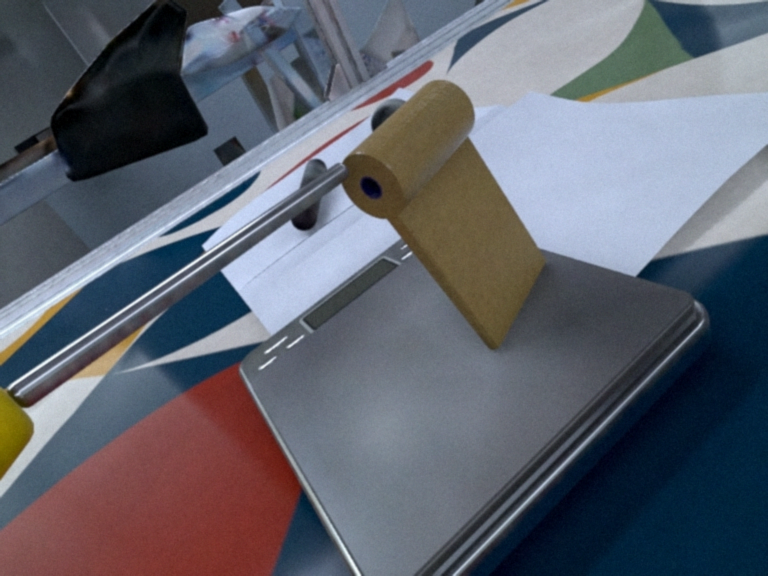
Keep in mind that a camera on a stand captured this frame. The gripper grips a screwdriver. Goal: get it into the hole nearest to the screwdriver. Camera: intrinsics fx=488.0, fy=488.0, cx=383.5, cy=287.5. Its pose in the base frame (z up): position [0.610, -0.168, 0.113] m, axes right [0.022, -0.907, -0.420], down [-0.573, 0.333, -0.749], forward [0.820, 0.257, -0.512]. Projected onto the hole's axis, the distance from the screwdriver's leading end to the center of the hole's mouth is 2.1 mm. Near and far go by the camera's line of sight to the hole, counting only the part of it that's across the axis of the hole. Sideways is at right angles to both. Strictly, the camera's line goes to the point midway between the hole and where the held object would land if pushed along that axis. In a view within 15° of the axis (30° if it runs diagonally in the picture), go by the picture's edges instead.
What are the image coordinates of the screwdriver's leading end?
(343, 170)
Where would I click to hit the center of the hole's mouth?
(371, 188)
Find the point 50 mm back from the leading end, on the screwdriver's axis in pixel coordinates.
(160, 297)
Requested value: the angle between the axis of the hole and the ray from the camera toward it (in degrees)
50°
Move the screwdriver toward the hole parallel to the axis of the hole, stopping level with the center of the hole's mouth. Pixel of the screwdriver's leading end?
(348, 165)
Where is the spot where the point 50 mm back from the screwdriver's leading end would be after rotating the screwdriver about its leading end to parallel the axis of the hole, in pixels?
(182, 321)
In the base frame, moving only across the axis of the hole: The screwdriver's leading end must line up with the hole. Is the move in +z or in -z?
-z
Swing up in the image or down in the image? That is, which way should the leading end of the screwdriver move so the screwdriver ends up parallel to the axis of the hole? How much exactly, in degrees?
up, 6°
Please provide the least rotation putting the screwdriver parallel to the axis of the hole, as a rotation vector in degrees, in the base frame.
[-3, -5, 2]
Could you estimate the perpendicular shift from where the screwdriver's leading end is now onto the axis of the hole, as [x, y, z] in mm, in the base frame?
[-1.8, -2.7, -6.6]
